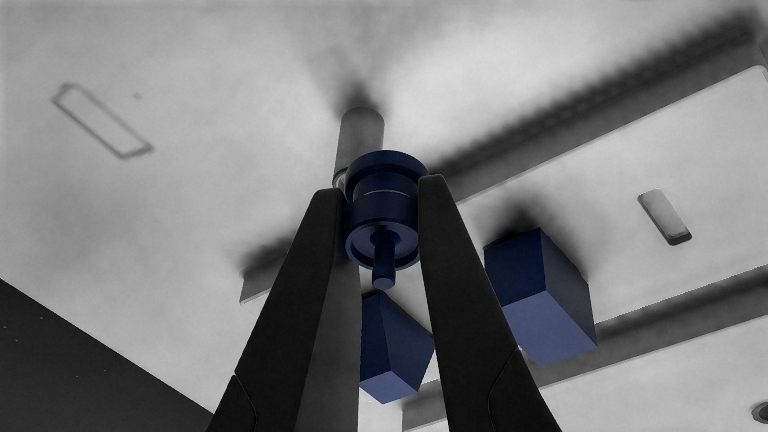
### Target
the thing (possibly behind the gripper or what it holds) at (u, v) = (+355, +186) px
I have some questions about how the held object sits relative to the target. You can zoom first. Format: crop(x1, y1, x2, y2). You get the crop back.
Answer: crop(330, 110, 550, 330)
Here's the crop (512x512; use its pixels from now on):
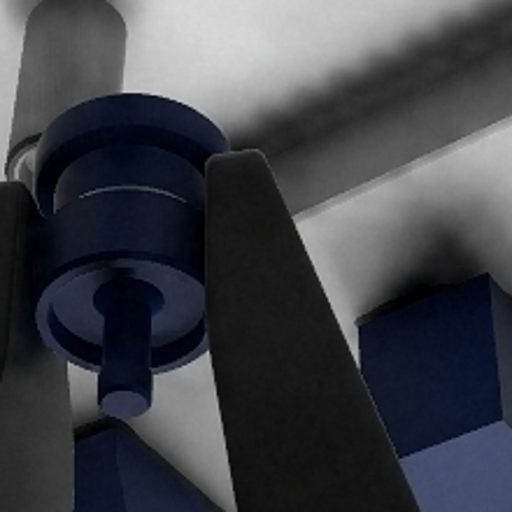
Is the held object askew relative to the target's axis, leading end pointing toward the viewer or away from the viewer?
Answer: toward
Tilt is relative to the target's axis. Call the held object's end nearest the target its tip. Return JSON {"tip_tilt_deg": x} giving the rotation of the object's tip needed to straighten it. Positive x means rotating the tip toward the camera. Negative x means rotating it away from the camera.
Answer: {"tip_tilt_deg": -2}
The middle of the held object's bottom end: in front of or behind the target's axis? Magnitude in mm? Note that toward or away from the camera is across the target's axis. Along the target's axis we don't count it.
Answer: in front, 4.3 mm
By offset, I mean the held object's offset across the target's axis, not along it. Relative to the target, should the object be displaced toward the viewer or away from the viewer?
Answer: Away from the viewer
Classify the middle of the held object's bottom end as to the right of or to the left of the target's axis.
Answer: right
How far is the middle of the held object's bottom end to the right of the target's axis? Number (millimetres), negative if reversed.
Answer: 5.3
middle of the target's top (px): [60, 177]
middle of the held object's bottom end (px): [134, 160]
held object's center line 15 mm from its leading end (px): [127, 318]
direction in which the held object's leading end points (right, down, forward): [0.03, -0.74, 0.67]
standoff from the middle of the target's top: 2.0 mm
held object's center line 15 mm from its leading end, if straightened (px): [122, 313]
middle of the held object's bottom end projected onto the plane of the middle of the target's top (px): [135, 142]
